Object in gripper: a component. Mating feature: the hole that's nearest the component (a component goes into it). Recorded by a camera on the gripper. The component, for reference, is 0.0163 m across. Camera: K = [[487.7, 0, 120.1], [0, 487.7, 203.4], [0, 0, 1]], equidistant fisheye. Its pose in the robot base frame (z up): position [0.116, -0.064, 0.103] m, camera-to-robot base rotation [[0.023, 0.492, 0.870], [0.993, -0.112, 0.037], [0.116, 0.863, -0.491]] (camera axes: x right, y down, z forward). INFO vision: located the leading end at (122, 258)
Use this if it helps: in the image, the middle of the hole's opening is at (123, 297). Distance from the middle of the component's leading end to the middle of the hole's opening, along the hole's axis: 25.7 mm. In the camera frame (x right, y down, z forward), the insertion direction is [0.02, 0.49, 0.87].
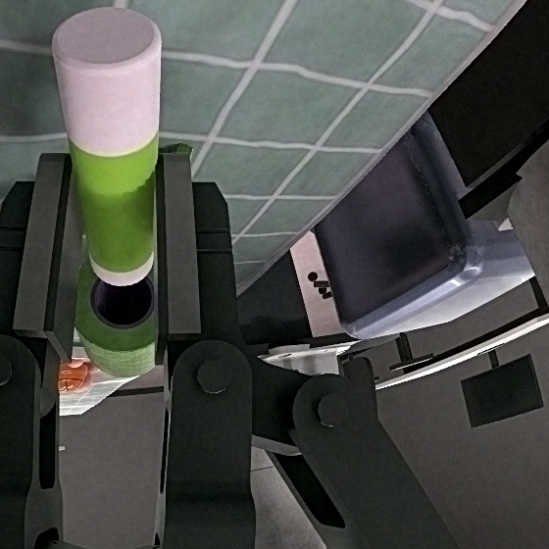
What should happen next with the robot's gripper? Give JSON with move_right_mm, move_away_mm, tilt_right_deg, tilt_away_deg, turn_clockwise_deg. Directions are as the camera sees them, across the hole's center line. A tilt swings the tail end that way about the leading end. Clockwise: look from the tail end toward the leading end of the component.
{"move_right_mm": -0.3, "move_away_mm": -2.0, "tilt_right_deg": 1, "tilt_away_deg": -5, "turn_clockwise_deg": 0}
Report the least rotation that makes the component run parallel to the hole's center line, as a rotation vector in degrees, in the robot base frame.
[0, 5, 0]
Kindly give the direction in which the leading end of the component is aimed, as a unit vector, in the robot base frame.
[1.00, 0.00, 0.09]
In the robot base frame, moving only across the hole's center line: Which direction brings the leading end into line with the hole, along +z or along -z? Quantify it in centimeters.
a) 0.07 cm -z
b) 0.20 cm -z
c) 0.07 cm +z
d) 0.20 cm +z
d
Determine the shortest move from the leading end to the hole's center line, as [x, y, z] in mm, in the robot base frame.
[0.0, -0.4, 2.0]
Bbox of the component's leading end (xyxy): [90, 232, 153, 287]
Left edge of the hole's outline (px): (94, 298)
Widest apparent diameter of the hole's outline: 57 px
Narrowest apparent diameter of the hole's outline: 53 px
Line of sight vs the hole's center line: 19 degrees
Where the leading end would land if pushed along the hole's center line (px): (123, 291)
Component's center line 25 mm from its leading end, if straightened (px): (119, 213)
